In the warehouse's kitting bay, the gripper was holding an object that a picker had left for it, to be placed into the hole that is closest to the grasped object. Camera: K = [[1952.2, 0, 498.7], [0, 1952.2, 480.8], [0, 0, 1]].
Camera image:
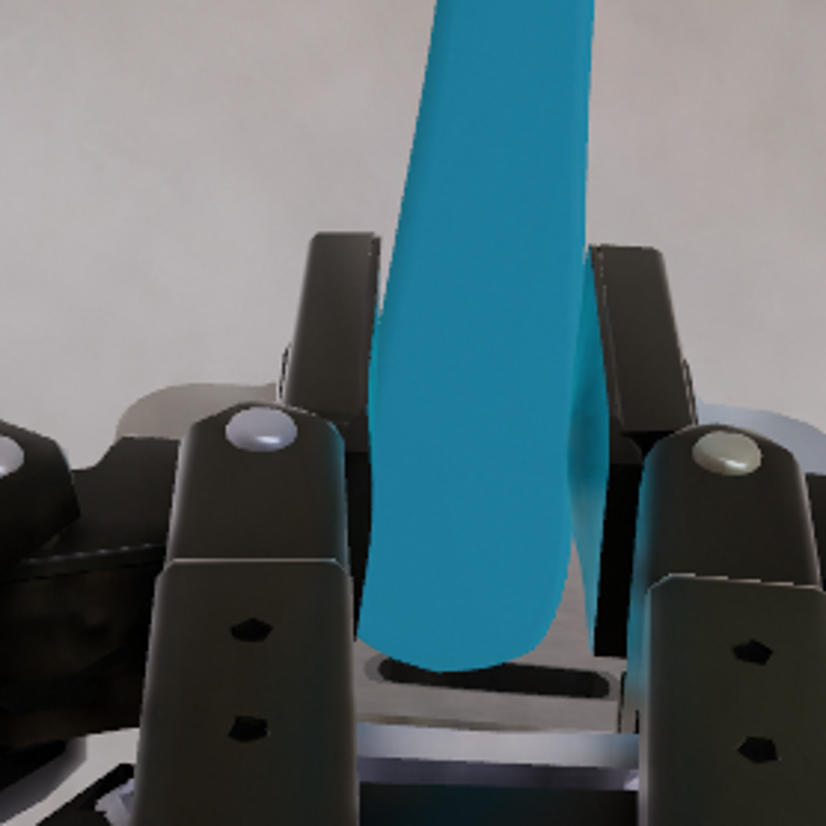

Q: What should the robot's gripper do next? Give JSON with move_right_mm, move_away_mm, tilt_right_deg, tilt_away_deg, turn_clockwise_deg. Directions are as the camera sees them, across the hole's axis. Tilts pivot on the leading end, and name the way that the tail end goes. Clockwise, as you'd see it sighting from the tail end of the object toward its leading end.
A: {"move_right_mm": 6.0, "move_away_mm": 11.8, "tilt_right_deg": -1, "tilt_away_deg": 14, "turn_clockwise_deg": 0}
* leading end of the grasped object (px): (441, 659)
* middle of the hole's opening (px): (494, 676)
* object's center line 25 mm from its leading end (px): (462, 464)
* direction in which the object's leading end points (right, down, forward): [-0.10, 0.83, 0.55]
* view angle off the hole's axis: 65 deg
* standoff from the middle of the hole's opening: 7 mm
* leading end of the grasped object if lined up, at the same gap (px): (500, 622)
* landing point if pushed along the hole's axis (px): (436, 716)
